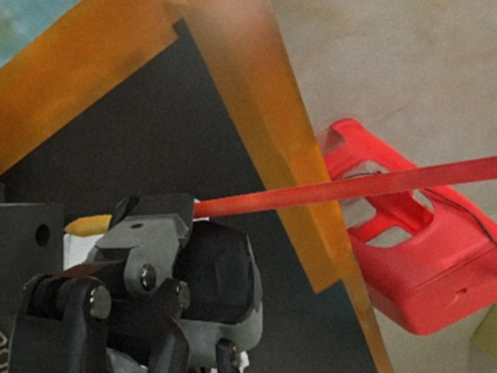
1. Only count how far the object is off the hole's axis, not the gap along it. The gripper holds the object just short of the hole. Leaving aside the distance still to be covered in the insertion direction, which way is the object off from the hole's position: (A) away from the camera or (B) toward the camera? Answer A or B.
A
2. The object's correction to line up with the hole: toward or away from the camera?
Toward
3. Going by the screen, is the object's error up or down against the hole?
The error is up on the screen.
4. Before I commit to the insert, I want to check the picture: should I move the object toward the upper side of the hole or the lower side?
Move it toward the lower side in the picture.
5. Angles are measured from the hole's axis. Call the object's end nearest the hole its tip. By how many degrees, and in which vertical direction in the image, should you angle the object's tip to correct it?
8.9° up
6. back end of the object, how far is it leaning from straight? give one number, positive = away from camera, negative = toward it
-2.7°
